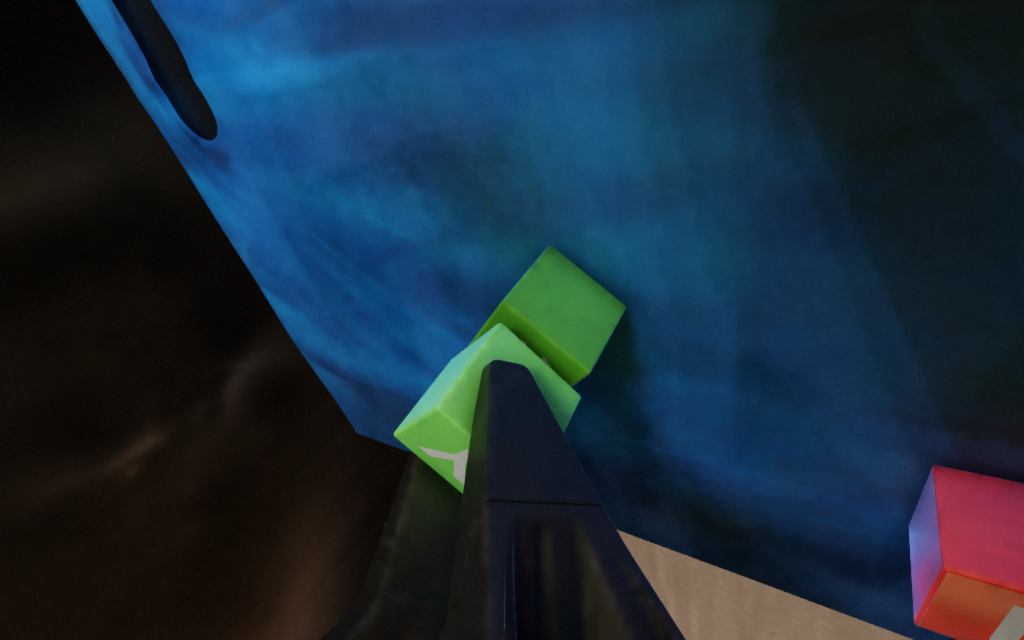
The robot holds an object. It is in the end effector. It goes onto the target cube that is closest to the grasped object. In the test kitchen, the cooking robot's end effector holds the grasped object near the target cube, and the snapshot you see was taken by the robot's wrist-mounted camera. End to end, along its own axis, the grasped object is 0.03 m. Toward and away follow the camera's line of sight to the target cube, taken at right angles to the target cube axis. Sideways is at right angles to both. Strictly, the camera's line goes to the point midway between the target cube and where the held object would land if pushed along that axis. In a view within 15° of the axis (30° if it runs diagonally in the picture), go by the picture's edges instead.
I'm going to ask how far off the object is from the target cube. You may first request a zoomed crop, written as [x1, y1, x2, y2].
[390, 200, 690, 500]
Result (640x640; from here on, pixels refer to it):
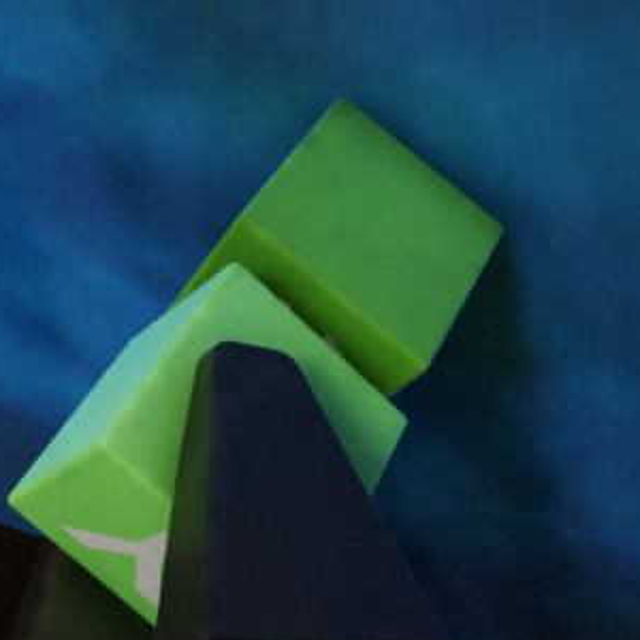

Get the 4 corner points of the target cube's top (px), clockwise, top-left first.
(237, 215), (430, 370), (318, 455), (155, 324)

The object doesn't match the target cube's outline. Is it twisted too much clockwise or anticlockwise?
clockwise

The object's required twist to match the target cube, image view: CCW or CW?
CCW

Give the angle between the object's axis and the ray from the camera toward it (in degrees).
56.6°

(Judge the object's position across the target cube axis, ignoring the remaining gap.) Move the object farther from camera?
No

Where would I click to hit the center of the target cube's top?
(281, 345)

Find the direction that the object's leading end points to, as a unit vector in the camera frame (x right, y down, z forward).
[0.46, -0.63, 0.63]

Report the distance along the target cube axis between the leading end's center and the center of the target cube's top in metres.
0.0034 m

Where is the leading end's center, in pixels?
(262, 375)

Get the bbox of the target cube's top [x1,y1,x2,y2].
[155, 215, 430, 455]

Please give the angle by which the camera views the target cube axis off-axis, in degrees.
53.5°

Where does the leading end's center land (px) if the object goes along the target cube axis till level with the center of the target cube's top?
(274, 358)

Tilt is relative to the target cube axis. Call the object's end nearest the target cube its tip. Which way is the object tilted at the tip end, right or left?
Left

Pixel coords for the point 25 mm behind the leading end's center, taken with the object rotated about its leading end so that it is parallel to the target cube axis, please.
(161, 519)
